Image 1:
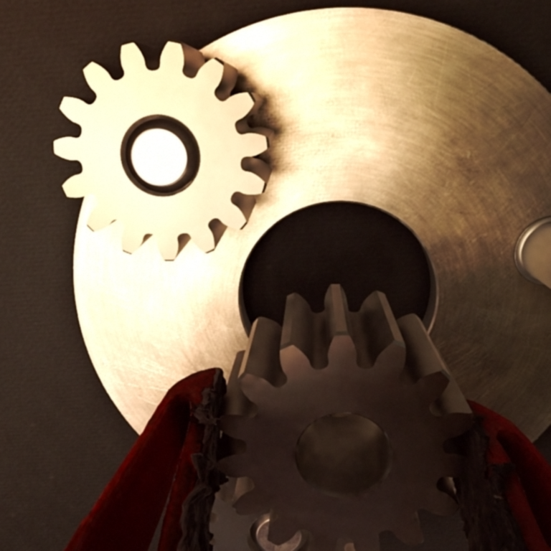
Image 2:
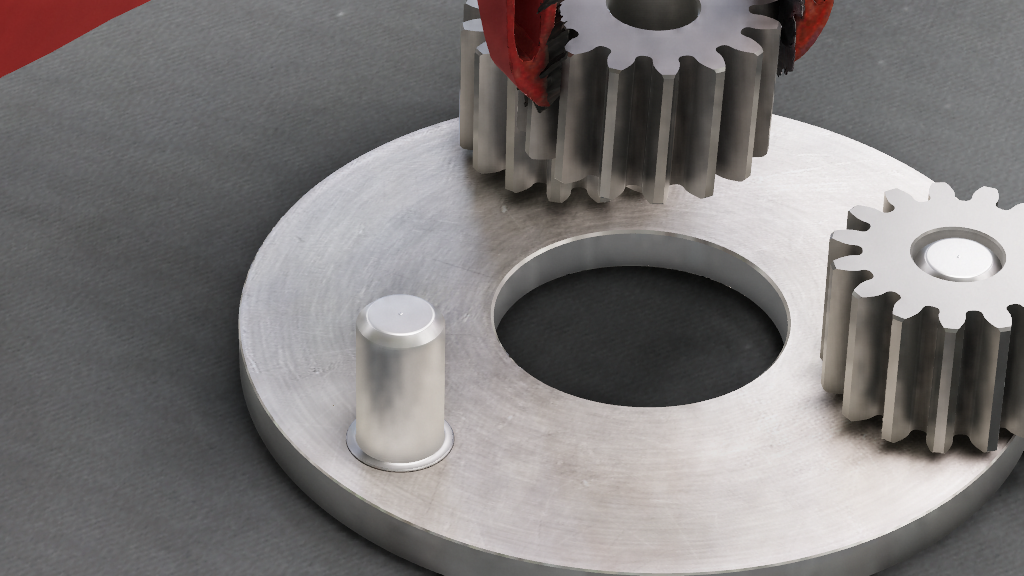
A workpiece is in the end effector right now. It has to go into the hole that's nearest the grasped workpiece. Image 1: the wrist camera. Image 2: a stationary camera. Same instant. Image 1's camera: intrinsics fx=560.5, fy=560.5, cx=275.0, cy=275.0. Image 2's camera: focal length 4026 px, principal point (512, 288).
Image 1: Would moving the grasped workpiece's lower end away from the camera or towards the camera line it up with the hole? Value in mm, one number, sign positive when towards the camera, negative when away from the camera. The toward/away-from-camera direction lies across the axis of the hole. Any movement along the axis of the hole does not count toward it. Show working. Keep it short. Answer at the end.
Image 1: leading end at (336, 383), hole at (337, 299)
Image 2: leading end at (642, 132), hole at (641, 315)
Let g be the gap along the axis, d the offset away from image 1's camera, and s the offset to the right in image 1
s ≈ -3.1 mm
In image 1 it looks 16.7 mm out along the axis: 0.34 g + 0.94 d + 0.03 s = 16.7
In image 2 it looks 30.7 mm out along the axis: 0.81 g + 0.45 d - 0.38 s = 30.7
Solving: g = 33.2 mm, d = 5.9 mm
Answer: 5.9
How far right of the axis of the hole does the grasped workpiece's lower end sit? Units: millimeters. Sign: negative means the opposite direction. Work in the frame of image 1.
-3.1
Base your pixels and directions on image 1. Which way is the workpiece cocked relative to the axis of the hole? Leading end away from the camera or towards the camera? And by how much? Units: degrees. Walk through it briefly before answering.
Leading end at (336, 383)
20 mm back along its center line: (341, 437)
If it were straight, that would be at (344, 440)
The difference has a component of 2.7 px towards the camera
At about 5.14 px/mm, that's 2.7 / 5.14 = 0.5 mm
Its tail end leans asin(0.5 / 20) = 1° that way, so its leading end points away from the camera
Answer: Away, 1°
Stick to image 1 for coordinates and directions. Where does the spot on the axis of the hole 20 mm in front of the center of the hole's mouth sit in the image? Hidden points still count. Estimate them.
(343, 330)
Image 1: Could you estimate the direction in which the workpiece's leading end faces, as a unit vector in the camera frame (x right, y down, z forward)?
[0.06, -0.28, 0.96]
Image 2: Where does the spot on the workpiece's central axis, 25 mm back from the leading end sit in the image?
(653, 6)
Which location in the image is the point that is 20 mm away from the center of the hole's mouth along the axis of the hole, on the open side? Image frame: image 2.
(645, 220)
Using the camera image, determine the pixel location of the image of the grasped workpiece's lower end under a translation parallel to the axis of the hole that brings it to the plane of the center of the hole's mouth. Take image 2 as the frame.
(635, 294)
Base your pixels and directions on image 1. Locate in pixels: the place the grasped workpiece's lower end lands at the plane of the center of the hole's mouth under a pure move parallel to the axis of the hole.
(328, 321)
